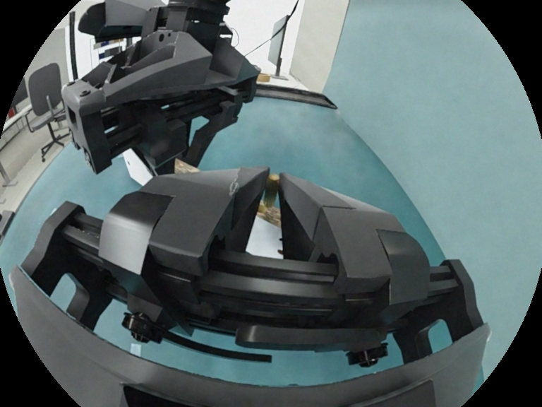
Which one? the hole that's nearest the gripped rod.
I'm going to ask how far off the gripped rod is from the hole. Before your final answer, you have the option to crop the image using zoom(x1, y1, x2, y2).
zoom(240, 150, 340, 250)
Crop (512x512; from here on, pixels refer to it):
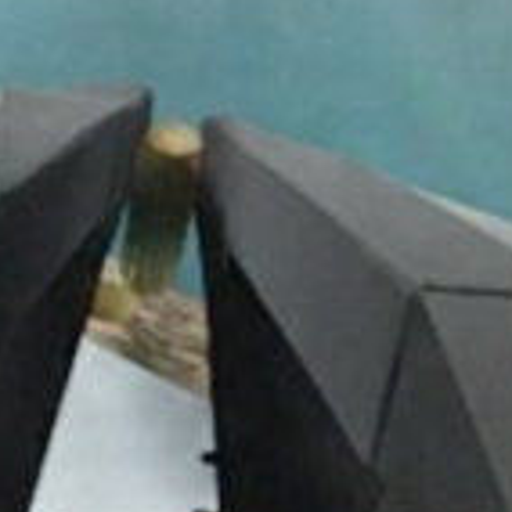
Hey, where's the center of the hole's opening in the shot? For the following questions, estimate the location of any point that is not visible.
[106, 301]
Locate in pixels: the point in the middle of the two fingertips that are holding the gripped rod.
[175, 130]
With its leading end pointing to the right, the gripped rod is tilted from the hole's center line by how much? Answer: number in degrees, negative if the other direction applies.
+1
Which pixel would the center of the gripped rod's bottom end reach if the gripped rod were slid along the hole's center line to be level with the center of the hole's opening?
[137, 317]
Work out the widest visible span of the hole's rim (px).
59
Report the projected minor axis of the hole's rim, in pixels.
43
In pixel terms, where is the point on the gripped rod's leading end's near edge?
[141, 302]
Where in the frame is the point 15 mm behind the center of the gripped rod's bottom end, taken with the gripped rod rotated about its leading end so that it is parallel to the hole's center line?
[164, 198]
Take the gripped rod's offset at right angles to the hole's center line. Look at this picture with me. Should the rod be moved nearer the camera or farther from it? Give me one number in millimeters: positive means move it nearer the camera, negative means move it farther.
-1.7 mm
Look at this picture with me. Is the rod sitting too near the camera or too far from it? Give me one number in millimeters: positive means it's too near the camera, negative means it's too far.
+1.7 mm
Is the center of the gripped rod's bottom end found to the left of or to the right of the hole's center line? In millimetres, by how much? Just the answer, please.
4.6 mm right
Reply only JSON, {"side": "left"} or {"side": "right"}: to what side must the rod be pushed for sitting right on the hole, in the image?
{"side": "left"}
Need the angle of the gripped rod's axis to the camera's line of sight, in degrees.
43
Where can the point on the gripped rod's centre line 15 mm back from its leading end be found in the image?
[162, 198]
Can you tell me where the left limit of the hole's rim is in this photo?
[77, 295]
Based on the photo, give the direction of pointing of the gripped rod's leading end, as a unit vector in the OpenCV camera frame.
[-0.15, 0.68, 0.72]
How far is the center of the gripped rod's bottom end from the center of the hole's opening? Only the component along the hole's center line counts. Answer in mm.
6.9 mm
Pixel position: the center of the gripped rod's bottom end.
[145, 282]
